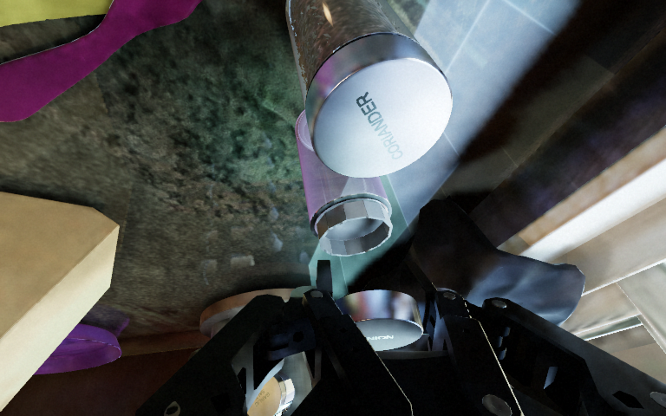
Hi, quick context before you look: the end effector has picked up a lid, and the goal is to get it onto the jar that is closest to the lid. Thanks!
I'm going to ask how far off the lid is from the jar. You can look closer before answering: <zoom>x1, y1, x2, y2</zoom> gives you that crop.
<zoom>280, 180, 480, 380</zoom>
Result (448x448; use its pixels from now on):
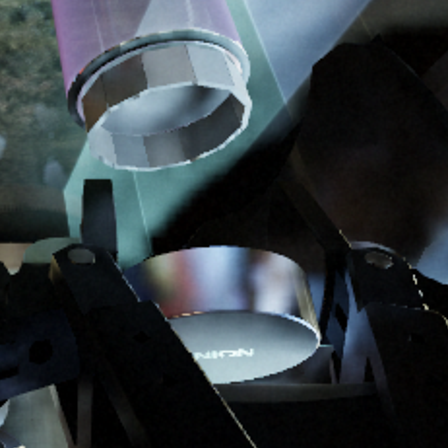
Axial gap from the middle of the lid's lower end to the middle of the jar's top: 31 mm
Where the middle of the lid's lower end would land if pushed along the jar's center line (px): [173, 166]
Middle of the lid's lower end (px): [206, 292]
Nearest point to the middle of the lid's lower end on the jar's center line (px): [205, 266]
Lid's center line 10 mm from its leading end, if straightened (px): [218, 340]

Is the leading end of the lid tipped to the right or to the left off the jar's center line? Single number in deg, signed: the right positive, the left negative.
7

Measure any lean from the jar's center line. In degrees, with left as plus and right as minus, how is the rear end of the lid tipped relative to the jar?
+7°
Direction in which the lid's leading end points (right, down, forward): [-0.03, -0.74, 0.68]

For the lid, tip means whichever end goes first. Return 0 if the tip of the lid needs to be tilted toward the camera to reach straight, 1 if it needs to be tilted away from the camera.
0

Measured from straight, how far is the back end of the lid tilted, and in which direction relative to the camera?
8°, toward the camera
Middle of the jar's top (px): [169, 130]

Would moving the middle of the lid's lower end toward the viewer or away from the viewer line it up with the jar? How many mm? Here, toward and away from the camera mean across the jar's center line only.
18 mm toward
